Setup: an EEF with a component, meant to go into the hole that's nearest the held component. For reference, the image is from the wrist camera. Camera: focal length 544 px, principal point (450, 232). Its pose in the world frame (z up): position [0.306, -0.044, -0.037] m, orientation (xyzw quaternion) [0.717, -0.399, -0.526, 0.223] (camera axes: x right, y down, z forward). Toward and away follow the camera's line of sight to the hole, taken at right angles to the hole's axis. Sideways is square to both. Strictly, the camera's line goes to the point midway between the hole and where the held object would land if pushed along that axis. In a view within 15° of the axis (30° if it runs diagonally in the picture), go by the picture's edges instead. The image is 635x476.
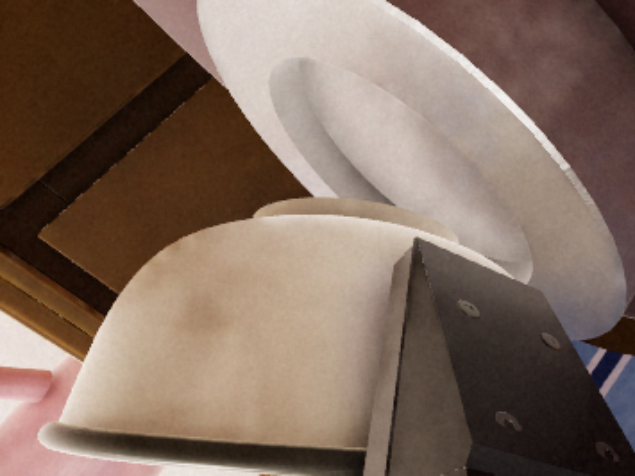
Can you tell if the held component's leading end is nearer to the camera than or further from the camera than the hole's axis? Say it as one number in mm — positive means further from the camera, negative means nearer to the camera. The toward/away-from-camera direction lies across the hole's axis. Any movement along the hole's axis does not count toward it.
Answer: 2

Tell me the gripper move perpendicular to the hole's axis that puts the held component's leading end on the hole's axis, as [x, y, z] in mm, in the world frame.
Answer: [1.8, 0.2, 0.0]

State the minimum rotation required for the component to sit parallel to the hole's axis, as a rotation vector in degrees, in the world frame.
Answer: [-32, 1, 0]

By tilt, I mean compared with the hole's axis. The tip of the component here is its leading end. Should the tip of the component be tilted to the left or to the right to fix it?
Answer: The tip should be tilted to the right.

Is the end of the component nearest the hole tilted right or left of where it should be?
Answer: left

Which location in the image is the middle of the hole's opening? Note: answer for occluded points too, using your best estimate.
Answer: (395, 191)

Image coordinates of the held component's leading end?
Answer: (358, 237)

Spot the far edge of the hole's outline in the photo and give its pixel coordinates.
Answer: (367, 223)

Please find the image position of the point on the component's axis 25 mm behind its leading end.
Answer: (345, 337)

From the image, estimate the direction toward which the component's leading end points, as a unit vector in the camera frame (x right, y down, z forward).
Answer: [0.06, -0.94, 0.34]

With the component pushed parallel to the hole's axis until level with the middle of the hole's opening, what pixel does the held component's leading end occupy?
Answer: (395, 194)

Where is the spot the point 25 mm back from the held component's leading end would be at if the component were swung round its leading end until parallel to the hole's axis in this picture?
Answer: (291, 316)
